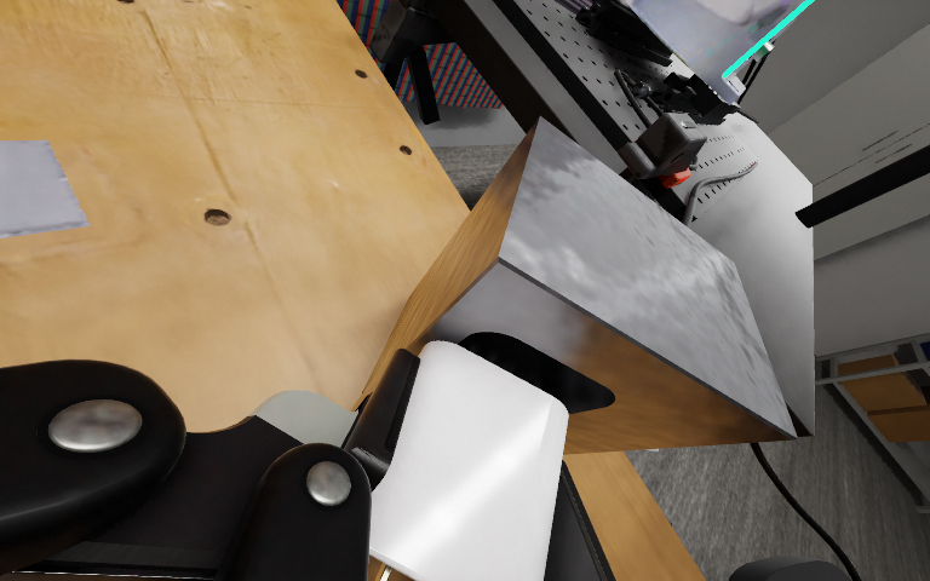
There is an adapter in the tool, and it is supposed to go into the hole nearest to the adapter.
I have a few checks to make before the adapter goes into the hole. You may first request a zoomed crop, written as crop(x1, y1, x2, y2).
crop(220, 141, 660, 581)
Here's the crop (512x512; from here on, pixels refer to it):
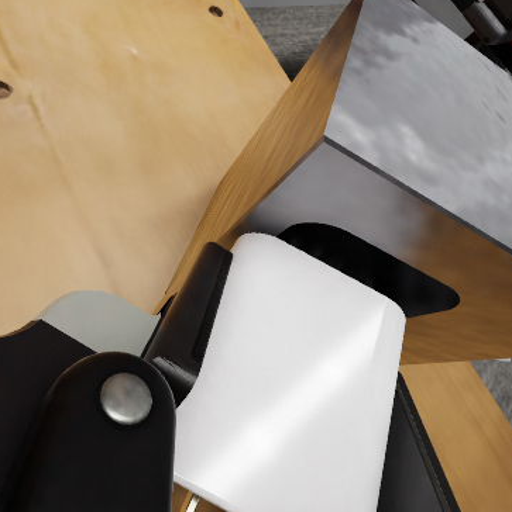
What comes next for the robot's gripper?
Swing the adapter's rear end 5.7° right and 6.6° farther from the camera, pivoting on its leading end. Twist it 11.3° clockwise, as seen from its rear end. Shift the adapter 9.9 mm right and 4.2 mm closer to the camera. Then guide it straight in.
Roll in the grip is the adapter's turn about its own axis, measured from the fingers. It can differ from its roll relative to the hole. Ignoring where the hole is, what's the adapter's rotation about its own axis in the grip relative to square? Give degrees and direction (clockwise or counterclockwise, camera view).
12.3° counterclockwise
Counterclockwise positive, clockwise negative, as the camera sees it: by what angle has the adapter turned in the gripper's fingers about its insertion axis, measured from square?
12.3°
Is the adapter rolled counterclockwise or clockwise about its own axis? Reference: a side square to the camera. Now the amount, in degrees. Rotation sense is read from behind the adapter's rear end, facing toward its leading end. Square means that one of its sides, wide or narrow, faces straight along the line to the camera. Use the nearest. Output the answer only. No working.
clockwise, 12.1°
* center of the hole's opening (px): (356, 277)
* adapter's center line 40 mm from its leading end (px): (234, 498)
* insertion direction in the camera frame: [0.27, -0.75, 0.60]
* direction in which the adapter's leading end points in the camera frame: [0.36, -0.65, 0.66]
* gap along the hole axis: 4.2 mm
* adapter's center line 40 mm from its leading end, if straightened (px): (258, 508)
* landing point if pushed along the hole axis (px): (314, 274)
